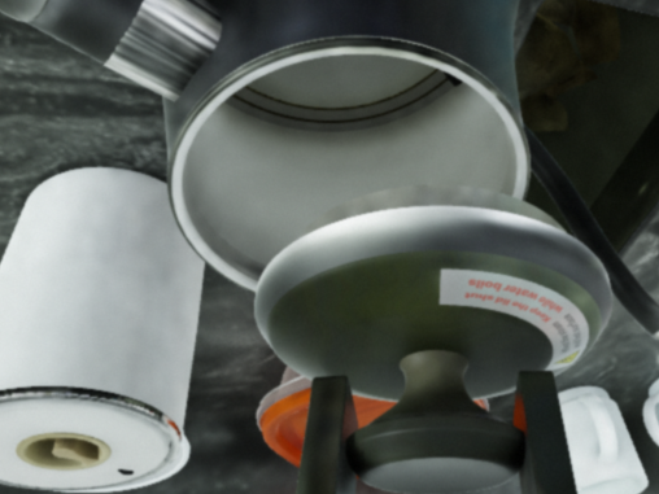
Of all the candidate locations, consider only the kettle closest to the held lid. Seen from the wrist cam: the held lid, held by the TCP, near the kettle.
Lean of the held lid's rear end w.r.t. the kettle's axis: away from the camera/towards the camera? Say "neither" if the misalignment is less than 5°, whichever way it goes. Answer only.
away
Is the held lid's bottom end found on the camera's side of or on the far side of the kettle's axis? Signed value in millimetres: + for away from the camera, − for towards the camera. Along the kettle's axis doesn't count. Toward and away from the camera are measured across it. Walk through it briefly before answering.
Leading end at [431, 274], kettle at [357, 204]
Gap along the axis ≈ 8.0 mm
Pushed straight in, it lands at [426, 250]
Its miss has a component of 56.6 px away from the camera
Scale that way ≈ 2.84 px/mm
Offset = 56.6 / 2.84 = 19.9 mm
=> 19.9
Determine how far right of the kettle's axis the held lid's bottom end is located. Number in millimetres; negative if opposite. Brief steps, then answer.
Leading end at [431, 274], kettle at [357, 204]
Gap along the axis ≈ 8.0 mm
Pushed straight in, it lands at [426, 250]
Its miss has a component of 60.1 px right
Scale that way ≈ 4.15 px/mm
Offset = 60.1 / 4.15 = 14.5 mm
=> 14.5
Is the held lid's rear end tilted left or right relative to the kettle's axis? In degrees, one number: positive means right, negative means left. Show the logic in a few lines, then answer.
Leading end at [431, 274]
30 mm back along its center line: [434, 392]
If it were straight, that would be at [454, 383]
The difference has a component of 19.9 px left
At about 4.67 px/mm, that's 19.9 / 4.67 = 4.3 mm
Its rear end leans asin(4.3 / 30) = 8° that way, so its leading end points right
=> -8
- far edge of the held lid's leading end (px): [438, 336]
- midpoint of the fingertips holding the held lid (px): [435, 393]
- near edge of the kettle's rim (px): [324, 56]
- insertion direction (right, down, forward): [-0.14, -0.73, 0.66]
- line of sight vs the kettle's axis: 44°
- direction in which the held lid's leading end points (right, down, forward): [-0.01, -0.82, 0.57]
